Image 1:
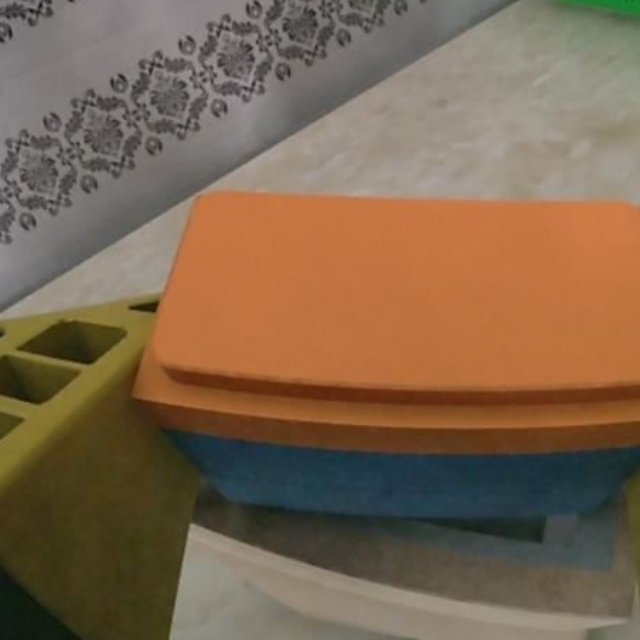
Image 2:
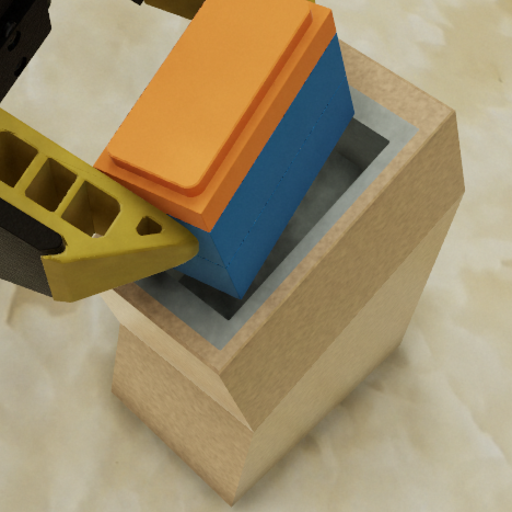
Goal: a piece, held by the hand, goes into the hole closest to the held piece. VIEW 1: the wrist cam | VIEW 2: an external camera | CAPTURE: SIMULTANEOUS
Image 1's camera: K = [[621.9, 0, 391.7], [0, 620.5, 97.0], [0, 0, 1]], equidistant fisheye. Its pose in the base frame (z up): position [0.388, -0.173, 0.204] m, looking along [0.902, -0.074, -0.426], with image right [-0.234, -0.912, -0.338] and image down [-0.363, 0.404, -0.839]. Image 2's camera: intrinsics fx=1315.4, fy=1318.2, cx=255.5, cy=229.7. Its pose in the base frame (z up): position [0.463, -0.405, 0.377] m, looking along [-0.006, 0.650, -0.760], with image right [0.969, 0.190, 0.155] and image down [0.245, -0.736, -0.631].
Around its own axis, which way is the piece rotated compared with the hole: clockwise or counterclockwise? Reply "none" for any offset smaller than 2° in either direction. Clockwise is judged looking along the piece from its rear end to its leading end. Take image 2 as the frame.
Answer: counterclockwise
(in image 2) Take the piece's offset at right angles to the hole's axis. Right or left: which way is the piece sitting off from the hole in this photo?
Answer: left
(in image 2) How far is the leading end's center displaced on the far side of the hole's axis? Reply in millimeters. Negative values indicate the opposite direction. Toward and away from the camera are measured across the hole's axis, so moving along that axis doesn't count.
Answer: 2
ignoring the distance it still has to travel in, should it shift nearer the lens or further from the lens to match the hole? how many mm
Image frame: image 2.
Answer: nearer the lens, 2 mm
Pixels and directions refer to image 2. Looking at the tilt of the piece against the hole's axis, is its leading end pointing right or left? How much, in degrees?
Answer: left, 1°
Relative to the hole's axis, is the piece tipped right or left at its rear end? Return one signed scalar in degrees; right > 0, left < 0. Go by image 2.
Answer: 1
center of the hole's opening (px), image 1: [411, 428]
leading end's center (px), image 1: [411, 435]
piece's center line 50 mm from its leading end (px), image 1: [418, 295]
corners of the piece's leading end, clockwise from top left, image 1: [254, 350], [574, 360], [590, 512], [226, 500]
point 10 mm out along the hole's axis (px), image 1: [413, 410]
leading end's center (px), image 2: [250, 183]
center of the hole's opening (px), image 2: [263, 195]
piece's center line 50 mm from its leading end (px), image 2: [211, 81]
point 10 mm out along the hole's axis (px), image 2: [256, 177]
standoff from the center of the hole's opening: 4 mm
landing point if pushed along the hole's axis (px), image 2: [253, 191]
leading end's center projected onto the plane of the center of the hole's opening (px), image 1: [410, 443]
